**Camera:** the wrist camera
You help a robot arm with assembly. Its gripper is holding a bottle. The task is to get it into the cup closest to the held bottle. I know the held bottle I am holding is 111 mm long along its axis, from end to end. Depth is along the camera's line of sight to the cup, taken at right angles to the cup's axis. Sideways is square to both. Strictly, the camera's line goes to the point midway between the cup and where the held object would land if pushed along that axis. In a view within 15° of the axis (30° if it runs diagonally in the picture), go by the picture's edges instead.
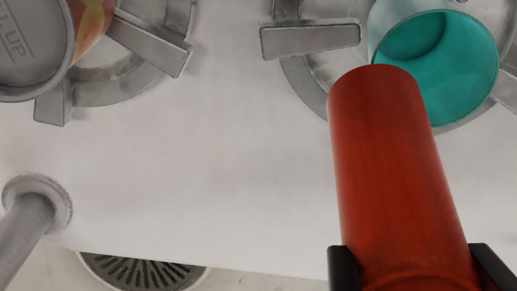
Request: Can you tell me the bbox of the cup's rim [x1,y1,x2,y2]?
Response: [372, 12, 496, 126]
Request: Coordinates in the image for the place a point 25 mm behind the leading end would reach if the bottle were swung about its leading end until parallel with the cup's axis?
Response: (380, 130)
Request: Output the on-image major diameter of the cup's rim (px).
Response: 127
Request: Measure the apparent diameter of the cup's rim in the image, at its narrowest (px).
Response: 109
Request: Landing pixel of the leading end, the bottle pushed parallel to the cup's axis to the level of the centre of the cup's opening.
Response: (370, 91)
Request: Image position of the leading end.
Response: (372, 101)
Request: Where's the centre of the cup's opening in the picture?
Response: (433, 71)
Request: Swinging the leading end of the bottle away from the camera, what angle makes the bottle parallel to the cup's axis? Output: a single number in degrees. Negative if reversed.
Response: +16
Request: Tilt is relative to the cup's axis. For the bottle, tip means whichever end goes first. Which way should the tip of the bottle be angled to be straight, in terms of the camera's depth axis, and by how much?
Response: Away from the camera, 16°
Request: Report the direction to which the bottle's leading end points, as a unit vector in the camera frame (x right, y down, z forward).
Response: [0.01, -0.70, 0.72]
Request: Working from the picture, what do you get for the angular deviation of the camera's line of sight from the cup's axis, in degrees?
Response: 24
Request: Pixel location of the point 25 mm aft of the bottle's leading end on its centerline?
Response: (382, 147)
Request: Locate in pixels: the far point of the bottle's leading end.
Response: (387, 131)
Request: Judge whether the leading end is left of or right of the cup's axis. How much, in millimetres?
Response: 24.3 mm left
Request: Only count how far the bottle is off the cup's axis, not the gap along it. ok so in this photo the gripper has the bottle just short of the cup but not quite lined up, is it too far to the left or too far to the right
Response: too far to the left
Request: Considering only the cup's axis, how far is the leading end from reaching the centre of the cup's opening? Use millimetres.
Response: 9.3 mm
